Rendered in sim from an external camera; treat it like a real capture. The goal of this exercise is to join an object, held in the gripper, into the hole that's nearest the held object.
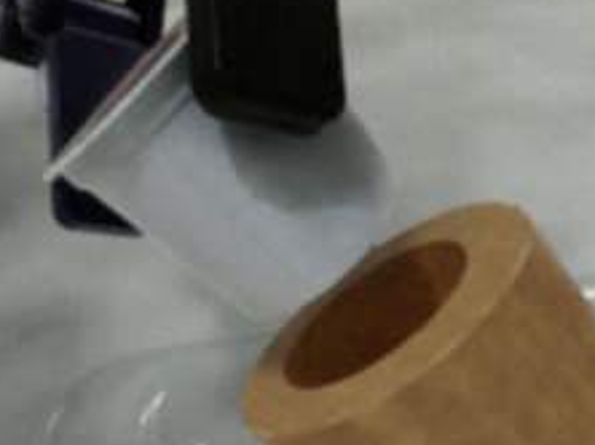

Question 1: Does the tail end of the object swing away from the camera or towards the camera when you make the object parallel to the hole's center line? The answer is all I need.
away
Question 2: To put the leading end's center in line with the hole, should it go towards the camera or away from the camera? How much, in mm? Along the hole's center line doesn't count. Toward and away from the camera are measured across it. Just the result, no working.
2.1 mm away
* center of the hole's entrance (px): [369, 312]
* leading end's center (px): [319, 245]
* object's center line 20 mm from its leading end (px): [245, 167]
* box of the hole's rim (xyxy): [284, 240, 467, 389]
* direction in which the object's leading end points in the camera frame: [0.70, 0.63, 0.33]
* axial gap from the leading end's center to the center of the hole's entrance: 17.1 mm
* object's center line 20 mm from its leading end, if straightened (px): [250, 160]
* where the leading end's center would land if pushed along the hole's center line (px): [374, 314]
